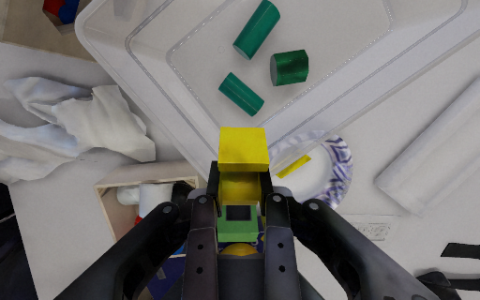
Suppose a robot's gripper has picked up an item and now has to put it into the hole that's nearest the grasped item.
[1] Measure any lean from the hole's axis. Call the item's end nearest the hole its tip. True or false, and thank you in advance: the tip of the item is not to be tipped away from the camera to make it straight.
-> True
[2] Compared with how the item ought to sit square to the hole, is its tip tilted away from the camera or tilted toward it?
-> Away from the camera
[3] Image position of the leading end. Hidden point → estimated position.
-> x=239, y=188
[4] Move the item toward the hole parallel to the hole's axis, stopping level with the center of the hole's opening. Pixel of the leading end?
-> x=235, y=227
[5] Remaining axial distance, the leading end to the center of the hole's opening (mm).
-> Unclear from this far: probably 78 to 104 mm. A closer look would settle it.
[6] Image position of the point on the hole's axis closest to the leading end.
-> x=243, y=166
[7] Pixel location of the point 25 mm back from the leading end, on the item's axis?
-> x=240, y=172
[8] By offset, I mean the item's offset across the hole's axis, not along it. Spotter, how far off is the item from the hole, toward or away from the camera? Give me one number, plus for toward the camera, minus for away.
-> +25.0 mm
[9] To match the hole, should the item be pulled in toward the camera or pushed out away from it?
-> Pushed out
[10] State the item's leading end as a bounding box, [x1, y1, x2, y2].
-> [221, 173, 257, 205]
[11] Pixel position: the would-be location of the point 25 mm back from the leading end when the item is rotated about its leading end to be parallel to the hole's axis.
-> x=240, y=171
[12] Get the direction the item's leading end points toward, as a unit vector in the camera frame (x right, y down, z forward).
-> [-0.05, 0.63, 0.77]
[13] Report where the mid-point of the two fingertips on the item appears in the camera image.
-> x=240, y=171
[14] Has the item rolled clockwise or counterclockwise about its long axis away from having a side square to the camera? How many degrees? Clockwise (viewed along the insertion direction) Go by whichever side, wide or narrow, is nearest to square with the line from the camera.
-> 5.8 degrees counterclockwise
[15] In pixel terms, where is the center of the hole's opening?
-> x=238, y=208
